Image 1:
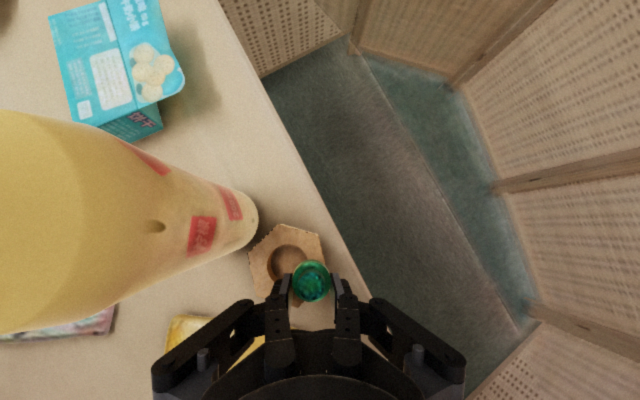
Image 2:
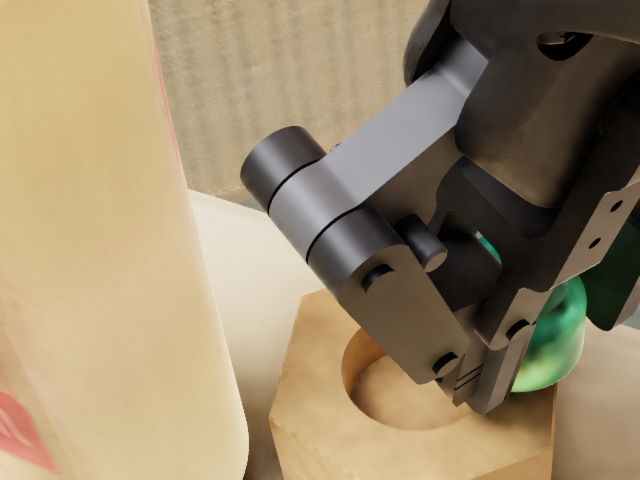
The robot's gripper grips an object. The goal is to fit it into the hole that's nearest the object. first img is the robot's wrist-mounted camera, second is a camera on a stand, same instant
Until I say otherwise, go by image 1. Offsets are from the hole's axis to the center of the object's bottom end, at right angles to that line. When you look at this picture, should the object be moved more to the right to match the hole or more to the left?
left
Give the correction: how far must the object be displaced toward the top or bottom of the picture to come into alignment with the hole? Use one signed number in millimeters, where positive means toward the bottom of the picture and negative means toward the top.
-10.1 mm
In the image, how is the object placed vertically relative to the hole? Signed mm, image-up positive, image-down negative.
-10.1 mm
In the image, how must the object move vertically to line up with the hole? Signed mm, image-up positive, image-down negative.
+10.1 mm
